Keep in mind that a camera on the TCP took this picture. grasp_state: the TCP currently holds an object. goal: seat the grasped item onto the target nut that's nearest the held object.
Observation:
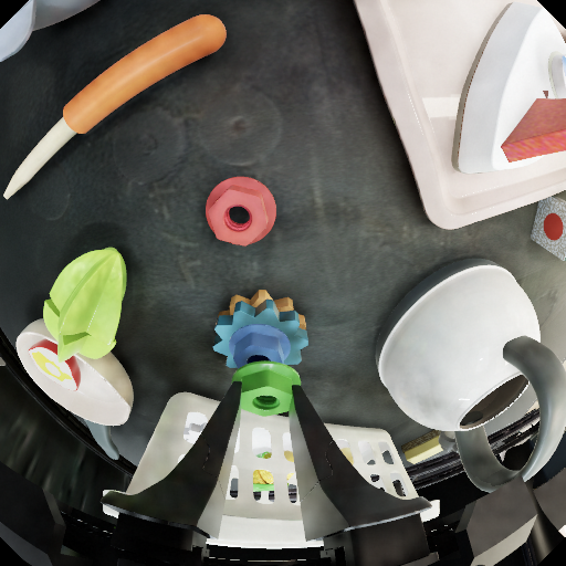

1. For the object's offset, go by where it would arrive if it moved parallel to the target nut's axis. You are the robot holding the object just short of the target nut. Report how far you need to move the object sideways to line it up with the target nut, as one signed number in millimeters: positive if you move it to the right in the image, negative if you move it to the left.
-4 mm

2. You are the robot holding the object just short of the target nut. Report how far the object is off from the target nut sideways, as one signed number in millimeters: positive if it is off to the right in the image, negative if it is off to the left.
+4 mm

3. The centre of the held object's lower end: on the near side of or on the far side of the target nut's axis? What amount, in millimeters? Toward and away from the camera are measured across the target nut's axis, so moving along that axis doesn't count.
far side, 3 mm
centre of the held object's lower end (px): [266, 382]
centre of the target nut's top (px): [258, 363]
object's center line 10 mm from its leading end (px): [266, 399]
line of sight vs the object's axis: 53.0°
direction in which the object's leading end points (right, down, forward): [-0.04, -0.52, 0.85]
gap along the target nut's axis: 10 mm
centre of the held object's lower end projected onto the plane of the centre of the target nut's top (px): [266, 367]
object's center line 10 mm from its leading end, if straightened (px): [265, 399]
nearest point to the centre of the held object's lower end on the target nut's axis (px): [258, 378]
